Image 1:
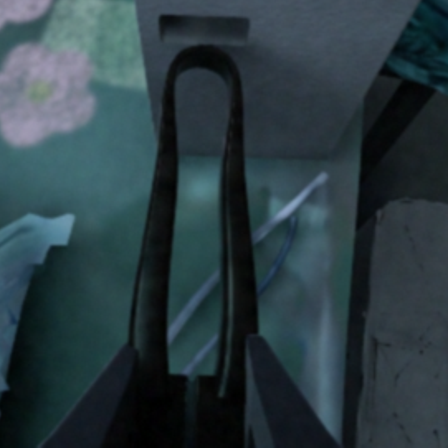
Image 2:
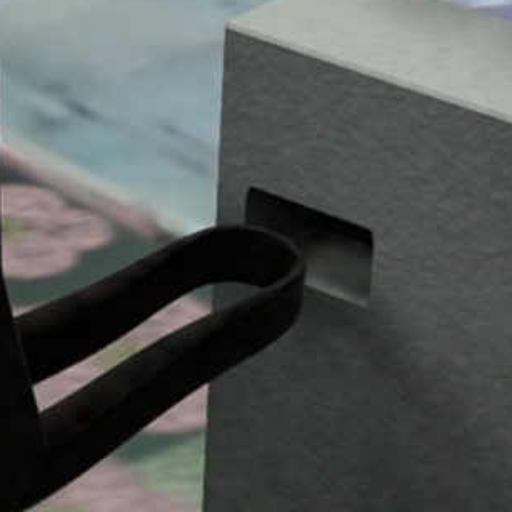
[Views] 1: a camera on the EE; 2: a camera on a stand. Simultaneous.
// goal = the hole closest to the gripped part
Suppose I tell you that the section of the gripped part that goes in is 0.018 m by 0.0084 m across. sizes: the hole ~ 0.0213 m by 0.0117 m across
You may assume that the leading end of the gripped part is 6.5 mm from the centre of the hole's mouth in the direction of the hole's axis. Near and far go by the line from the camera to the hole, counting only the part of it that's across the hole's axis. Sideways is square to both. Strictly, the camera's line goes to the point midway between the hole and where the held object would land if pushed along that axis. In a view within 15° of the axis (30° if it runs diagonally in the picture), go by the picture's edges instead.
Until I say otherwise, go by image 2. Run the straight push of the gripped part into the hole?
Not yet. Twist the gripped part 6° counterclockwise, as seen from its rear end. Then slide it straight in.
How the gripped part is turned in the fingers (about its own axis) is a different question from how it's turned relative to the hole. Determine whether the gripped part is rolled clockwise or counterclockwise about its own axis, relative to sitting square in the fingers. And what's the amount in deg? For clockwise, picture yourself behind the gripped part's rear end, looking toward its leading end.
clockwise, 7°
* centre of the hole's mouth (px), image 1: [204, 30]
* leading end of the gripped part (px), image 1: [203, 53]
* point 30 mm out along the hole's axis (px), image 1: [199, 146]
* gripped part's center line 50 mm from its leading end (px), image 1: [196, 270]
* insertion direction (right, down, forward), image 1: [0.03, -0.91, 0.41]
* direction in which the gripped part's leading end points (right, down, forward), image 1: [0.03, -0.91, 0.41]
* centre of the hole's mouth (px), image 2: [307, 246]
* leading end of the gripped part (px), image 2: [279, 260]
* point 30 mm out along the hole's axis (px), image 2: [169, 323]
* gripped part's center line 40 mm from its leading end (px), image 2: [86, 369]
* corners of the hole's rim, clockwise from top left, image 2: [246, 184], [374, 231], [369, 309], [242, 261]
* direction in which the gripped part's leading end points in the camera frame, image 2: [0.53, -0.34, 0.77]
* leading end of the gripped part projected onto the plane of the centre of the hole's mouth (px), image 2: [307, 244]
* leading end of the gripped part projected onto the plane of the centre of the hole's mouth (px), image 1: [204, 30]
